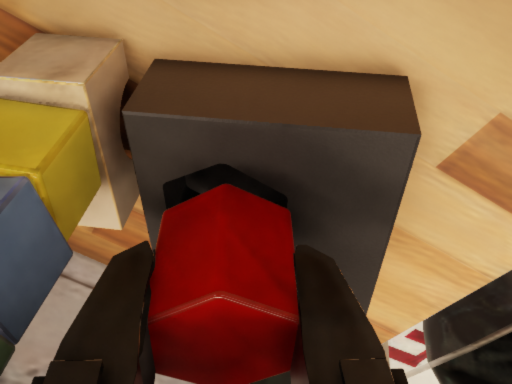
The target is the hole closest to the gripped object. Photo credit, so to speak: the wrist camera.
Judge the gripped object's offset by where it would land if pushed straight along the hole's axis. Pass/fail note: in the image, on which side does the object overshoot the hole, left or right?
Right
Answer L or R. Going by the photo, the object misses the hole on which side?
R
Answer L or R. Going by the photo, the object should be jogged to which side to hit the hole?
L
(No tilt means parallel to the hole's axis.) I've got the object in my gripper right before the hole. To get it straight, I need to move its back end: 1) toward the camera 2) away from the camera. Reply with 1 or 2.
2
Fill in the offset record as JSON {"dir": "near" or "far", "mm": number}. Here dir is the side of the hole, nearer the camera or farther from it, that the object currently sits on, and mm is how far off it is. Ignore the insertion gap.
{"dir": "near", "mm": 1.2}
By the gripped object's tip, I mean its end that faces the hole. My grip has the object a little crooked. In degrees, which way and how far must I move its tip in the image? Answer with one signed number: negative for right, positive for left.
-9°
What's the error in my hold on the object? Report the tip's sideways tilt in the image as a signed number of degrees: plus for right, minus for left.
-9°
